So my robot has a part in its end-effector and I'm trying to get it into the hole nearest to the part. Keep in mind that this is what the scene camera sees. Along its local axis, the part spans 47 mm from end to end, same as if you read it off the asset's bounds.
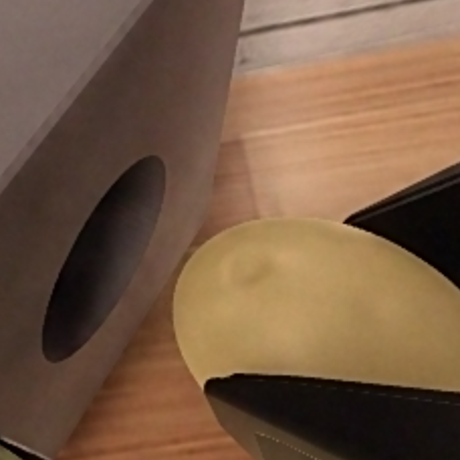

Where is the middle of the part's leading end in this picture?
(182, 270)
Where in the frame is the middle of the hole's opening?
(109, 263)
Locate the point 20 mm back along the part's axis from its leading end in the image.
(307, 334)
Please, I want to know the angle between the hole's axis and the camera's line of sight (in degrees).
72°
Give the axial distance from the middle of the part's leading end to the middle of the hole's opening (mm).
11.5 mm
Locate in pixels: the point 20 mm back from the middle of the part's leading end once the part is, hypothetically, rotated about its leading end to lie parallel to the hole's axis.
(312, 336)
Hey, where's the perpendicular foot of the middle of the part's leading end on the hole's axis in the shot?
(173, 297)
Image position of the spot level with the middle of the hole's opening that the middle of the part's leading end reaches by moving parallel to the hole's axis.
(114, 235)
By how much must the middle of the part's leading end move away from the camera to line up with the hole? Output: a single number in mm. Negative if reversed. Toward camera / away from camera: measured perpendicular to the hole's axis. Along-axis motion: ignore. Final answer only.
+3.9
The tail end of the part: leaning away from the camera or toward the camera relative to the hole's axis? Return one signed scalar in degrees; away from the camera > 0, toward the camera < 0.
+10
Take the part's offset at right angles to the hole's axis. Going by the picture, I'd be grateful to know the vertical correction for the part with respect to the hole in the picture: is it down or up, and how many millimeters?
Down, 4.1 mm
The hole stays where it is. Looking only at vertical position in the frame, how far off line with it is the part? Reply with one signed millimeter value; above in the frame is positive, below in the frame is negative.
+4.1 mm
